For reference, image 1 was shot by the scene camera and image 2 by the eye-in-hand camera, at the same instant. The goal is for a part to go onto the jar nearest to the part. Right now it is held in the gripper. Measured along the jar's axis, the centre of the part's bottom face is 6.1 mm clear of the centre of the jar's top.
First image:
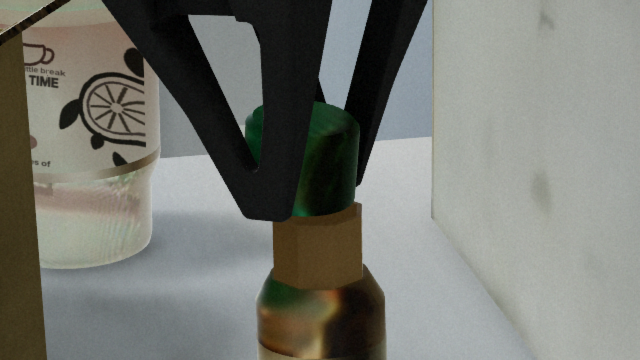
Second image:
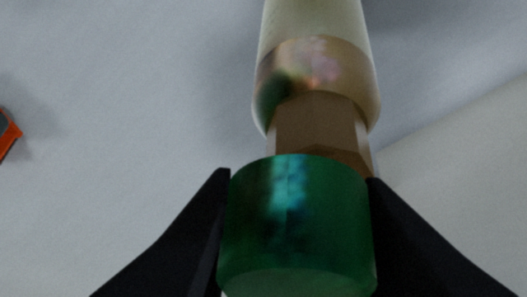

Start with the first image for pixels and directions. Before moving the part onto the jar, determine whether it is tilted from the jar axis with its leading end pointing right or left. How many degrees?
Left, 6 deg
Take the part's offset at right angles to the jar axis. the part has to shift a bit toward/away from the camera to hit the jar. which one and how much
away, 3 mm
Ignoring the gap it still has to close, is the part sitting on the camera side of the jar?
Yes
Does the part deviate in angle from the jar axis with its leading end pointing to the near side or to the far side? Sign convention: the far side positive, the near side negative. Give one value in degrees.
4
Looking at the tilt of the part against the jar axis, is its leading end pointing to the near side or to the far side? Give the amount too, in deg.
Far side, 4 deg
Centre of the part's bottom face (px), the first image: (298, 193)
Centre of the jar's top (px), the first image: (317, 209)
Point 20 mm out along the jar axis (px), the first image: (315, 142)
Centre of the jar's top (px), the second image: (318, 182)
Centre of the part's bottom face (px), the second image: (297, 194)
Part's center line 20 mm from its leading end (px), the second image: (297, 280)
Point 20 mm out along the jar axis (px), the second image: (323, 255)
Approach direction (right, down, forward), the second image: [0.04, -0.71, 0.71]
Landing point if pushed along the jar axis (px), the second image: (297, 174)
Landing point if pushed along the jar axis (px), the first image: (298, 214)
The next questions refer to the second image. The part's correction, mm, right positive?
5 mm
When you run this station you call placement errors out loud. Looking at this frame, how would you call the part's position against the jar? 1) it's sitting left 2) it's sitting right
1
